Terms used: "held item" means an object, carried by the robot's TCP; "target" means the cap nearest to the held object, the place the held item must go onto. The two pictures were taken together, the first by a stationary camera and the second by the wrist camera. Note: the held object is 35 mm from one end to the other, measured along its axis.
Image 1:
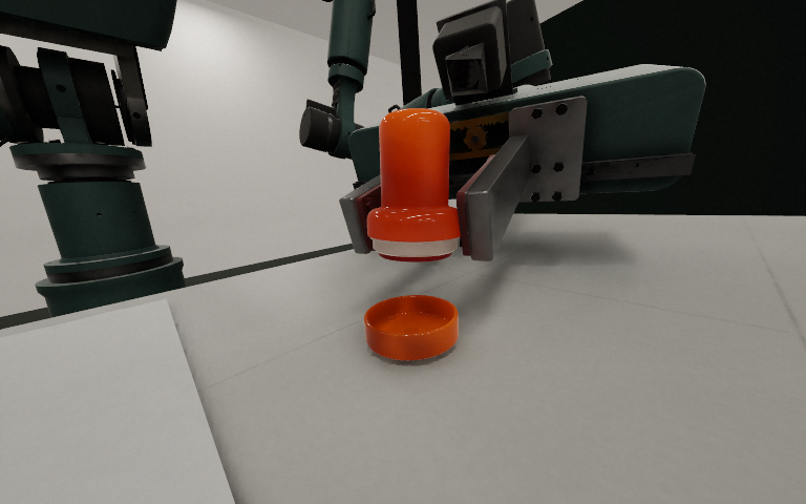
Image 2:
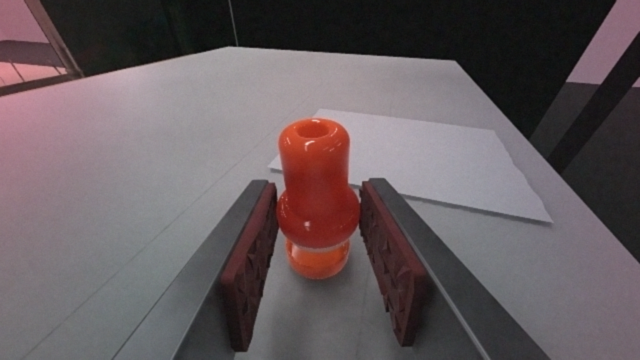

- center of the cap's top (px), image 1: [410, 311]
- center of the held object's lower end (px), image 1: [415, 253]
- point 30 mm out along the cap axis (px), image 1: [402, 199]
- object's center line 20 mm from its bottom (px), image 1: [414, 178]
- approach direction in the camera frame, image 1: [0.07, 0.97, 0.21]
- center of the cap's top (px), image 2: [317, 240]
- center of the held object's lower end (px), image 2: [319, 225]
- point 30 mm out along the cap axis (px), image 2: [318, 179]
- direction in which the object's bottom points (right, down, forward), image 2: [0.04, 0.78, 0.63]
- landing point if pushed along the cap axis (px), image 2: [318, 252]
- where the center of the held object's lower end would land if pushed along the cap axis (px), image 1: [418, 303]
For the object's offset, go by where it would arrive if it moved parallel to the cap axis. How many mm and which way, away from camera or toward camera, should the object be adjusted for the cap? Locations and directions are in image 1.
5.2 mm toward the camera.
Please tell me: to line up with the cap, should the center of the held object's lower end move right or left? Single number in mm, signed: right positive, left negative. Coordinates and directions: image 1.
-2.3
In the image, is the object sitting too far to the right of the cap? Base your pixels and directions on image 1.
Yes
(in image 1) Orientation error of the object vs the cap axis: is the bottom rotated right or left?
left
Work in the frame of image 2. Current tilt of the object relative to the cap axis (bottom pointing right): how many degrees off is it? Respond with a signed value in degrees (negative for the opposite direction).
3.0
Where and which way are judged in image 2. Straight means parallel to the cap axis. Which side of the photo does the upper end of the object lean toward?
The left.
